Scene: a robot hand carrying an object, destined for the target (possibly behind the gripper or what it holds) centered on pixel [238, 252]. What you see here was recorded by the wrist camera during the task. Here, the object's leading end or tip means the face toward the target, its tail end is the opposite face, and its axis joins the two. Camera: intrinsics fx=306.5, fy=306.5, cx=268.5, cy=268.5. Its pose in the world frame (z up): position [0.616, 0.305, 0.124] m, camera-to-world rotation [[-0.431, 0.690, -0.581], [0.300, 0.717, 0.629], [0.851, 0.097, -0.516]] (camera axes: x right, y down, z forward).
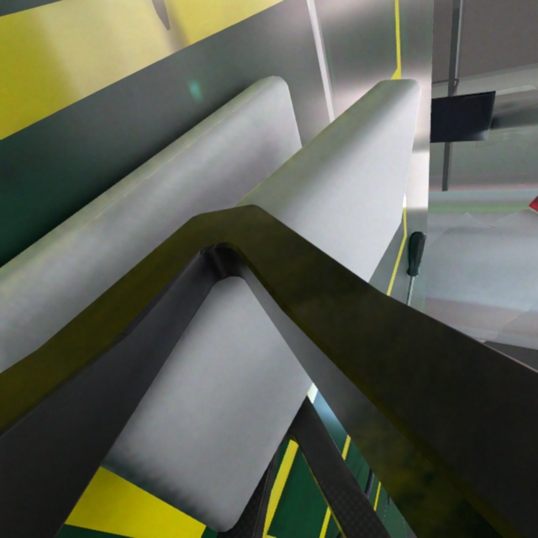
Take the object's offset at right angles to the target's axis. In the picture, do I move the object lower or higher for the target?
Move it lower in the picture.
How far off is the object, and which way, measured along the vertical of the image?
2.4 mm toward the top
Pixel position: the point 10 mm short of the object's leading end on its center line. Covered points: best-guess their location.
(321, 257)
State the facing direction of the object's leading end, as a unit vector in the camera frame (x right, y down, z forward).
[-0.83, -0.27, 0.49]
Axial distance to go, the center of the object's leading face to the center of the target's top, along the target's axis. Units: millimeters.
22.8 mm
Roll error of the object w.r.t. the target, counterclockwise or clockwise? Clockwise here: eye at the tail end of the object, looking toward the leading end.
clockwise
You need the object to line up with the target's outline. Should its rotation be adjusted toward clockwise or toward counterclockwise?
It should be adjusted toward counterclockwise.
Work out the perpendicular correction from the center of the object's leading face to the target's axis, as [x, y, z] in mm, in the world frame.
[4.1, -0.5, 0.0]
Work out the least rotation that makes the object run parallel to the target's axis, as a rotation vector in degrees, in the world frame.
[8, -7, 0]
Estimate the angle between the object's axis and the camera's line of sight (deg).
64
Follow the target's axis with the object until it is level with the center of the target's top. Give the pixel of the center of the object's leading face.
(243, 246)
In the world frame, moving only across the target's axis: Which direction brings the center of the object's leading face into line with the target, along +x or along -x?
+x
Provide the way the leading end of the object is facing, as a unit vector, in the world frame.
[-0.12, -0.13, -0.98]
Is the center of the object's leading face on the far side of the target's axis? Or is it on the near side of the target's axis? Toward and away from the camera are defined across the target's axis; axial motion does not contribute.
far side
